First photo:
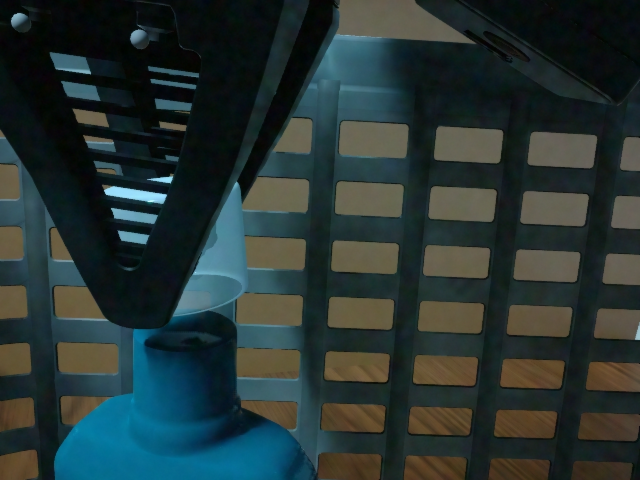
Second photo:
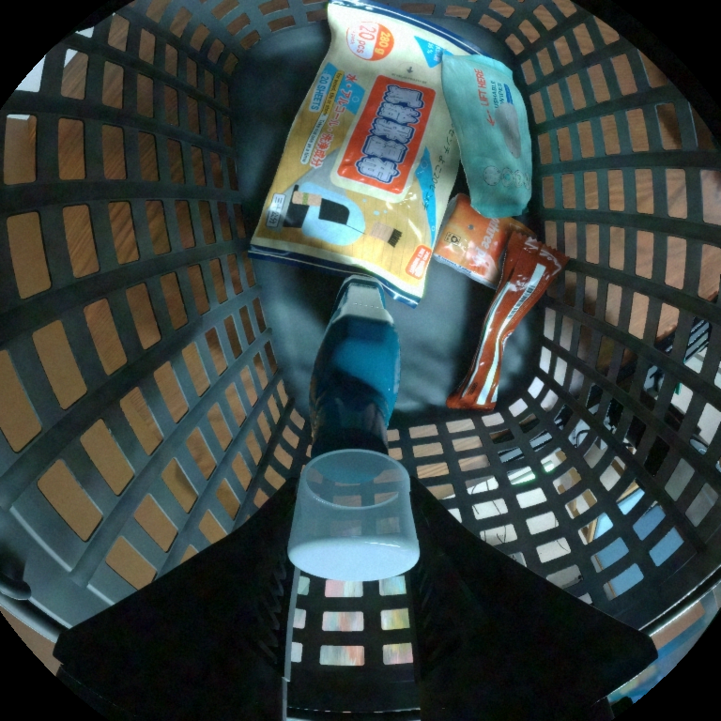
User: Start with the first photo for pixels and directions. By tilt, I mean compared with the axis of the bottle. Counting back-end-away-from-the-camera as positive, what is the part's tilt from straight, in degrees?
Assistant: 2 degrees

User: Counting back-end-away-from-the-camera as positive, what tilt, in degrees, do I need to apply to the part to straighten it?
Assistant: -2 degrees

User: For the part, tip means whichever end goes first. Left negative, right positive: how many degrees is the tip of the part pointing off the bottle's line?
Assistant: 6°

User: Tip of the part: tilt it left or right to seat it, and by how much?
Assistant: Left by 6°

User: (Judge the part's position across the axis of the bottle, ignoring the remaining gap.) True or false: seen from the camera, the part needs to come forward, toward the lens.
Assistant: False

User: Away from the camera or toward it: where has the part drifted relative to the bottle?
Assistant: Toward it

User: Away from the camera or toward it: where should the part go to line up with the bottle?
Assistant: Away from it

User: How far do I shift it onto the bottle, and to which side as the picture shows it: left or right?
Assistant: 0.9 mm to the right

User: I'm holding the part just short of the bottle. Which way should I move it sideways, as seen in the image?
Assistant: Right.

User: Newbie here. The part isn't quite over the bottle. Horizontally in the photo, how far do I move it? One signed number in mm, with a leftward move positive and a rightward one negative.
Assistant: -0.9 mm
